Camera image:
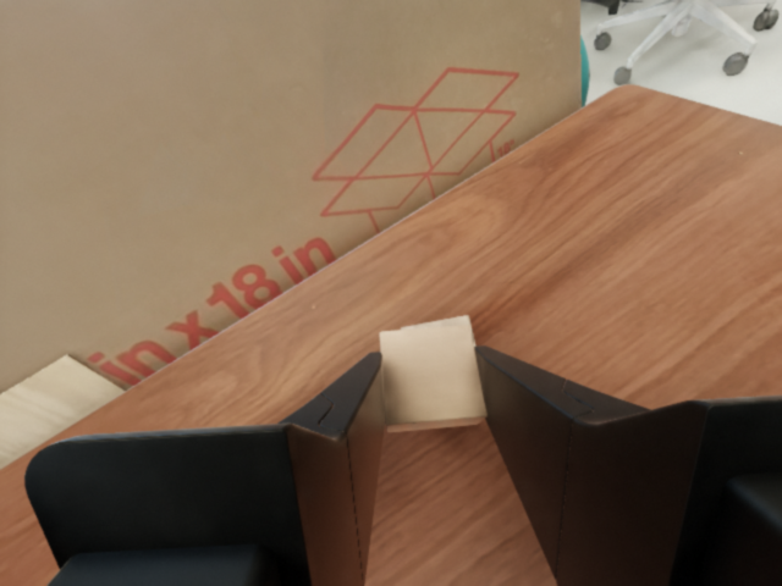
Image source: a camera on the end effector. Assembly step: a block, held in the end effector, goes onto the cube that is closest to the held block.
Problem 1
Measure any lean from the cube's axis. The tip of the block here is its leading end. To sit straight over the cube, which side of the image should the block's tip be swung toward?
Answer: Right

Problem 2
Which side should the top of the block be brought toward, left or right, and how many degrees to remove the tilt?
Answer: Left, 11°

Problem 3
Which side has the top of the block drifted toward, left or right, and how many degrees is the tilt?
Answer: Right, 11°

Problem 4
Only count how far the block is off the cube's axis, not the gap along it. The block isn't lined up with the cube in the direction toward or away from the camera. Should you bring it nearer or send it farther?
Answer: Farther

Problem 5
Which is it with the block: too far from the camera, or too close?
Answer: Too close to the camera, 14.2 mm.

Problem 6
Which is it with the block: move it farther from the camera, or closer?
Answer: Move it farther from the camera, 14.2 mm.

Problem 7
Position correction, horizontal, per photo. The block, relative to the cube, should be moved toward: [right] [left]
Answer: Right

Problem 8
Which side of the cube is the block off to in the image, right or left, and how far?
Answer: Left, 8.2 mm

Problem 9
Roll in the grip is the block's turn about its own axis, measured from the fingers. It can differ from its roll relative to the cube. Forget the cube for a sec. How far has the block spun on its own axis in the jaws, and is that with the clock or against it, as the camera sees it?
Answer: 2 degrees against the clock

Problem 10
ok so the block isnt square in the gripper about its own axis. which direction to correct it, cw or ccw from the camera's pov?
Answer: cw

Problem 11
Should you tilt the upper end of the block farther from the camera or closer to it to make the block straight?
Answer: farther

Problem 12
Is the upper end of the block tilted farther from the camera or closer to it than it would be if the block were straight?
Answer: closer

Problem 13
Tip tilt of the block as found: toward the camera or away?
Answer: As found, the tip is tilted 10° away from the camera.
